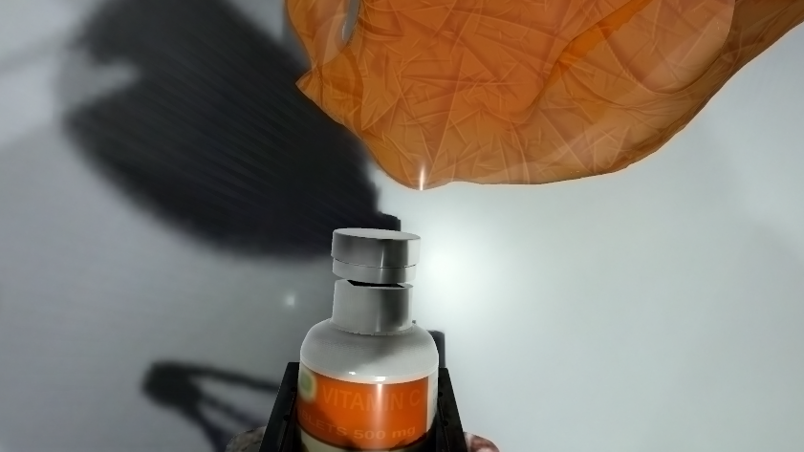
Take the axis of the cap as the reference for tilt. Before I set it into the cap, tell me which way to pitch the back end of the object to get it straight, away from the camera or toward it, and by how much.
Away from the camera by 8°
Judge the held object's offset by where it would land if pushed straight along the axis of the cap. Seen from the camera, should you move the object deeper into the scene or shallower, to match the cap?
Deeper
